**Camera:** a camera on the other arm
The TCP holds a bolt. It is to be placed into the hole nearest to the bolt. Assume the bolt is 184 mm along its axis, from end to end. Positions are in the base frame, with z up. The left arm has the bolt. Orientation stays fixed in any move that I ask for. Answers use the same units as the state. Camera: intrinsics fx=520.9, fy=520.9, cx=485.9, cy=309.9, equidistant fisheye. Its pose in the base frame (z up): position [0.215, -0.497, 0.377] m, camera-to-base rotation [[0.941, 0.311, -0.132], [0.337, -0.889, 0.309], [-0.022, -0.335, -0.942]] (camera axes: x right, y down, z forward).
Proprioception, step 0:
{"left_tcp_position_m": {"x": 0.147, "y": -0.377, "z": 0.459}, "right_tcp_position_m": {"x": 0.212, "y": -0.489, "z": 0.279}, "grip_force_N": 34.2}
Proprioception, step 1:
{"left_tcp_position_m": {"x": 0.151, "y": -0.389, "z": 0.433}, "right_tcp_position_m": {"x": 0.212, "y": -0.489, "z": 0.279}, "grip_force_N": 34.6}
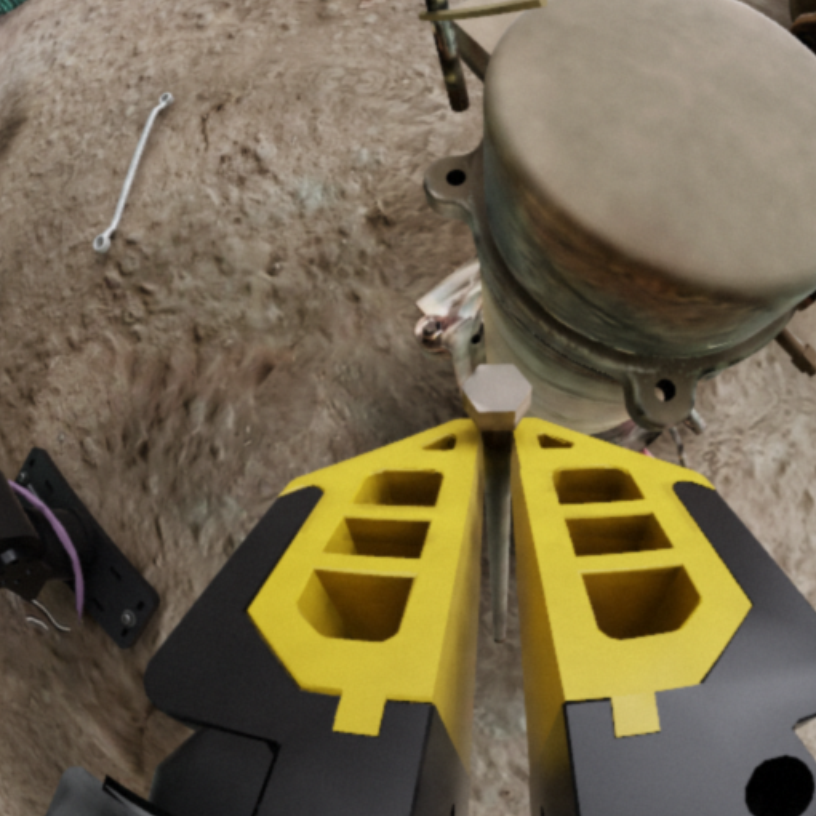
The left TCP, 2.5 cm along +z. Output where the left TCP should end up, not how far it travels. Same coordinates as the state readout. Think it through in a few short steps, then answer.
Now at {"x": 0.151, "y": -0.389, "z": 0.433}
Move by {"x": 0.000, "y": 0.000, "z": 0.025}
x: 0.151 + 0.000 = 0.151
y: -0.389 + 0.000 = -0.389
z: 0.433 + 0.025 = 0.458
Final answer: {"x": 0.151, "y": -0.389, "z": 0.458}
